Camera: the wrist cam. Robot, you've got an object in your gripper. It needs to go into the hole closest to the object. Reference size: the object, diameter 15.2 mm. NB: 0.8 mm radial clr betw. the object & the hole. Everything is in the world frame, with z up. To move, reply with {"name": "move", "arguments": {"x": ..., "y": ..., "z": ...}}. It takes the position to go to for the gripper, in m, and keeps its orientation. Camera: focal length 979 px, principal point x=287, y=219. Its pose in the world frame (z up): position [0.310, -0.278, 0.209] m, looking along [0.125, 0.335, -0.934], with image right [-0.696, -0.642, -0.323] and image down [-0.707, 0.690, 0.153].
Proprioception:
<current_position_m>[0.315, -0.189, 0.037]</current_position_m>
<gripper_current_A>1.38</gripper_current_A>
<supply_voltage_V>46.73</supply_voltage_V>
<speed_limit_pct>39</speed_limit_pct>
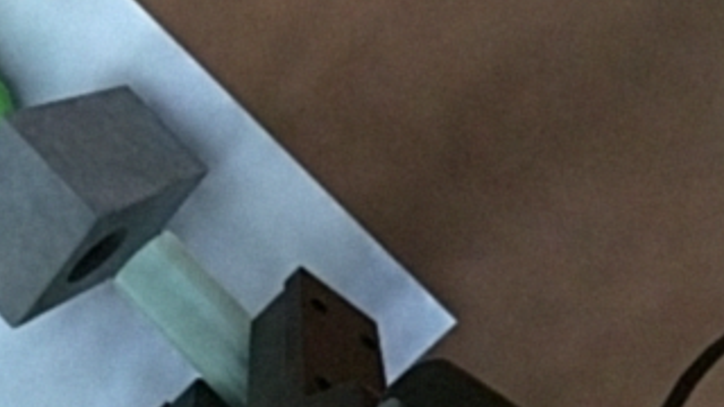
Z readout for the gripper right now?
0.037 m
